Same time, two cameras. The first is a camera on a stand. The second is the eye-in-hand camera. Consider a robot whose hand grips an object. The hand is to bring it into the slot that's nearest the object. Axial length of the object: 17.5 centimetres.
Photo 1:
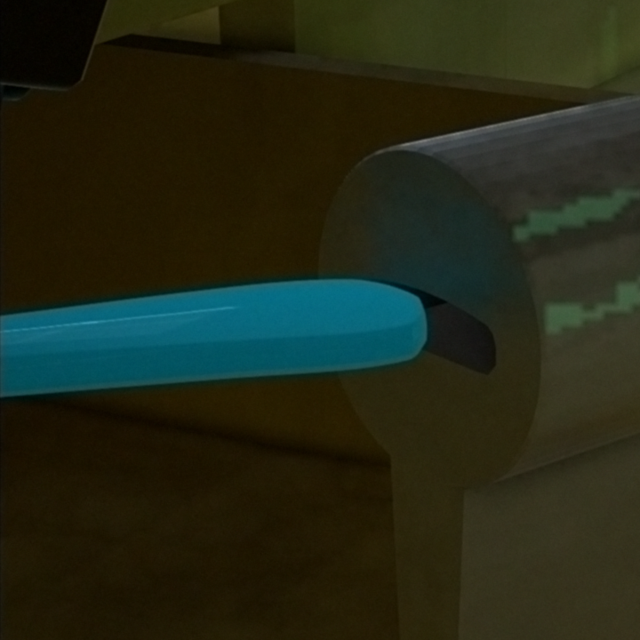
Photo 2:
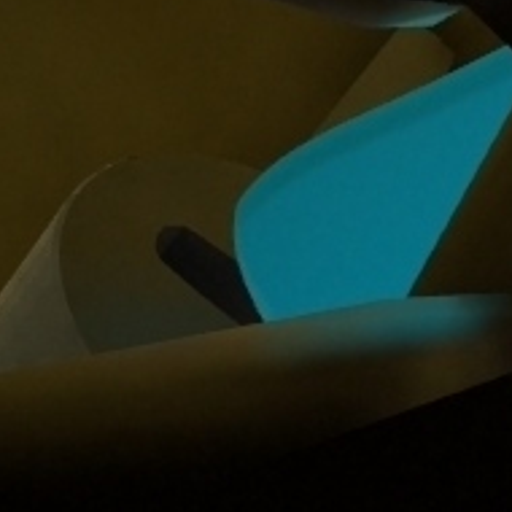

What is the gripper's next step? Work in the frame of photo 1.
Swing the object's back end 9 deg toward the bottom of the picture and 15 deg to the near side, pivoting on its leading end. Shift the object 1.4 mm toward the bottom of the picture and 1.2 mm to the far side. Then slide it straight in.
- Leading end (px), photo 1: [417, 312]
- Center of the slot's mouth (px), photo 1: [424, 321]
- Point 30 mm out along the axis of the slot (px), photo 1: [239, 372]
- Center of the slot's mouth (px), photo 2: [275, 318]
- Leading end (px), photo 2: [274, 313]
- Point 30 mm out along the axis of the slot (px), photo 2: [445, 112]
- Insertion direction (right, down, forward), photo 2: [-0.61, 0.69, 0.38]
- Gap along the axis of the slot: 1.7 mm
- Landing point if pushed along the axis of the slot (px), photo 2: [265, 324]
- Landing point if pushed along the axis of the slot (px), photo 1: [427, 309]
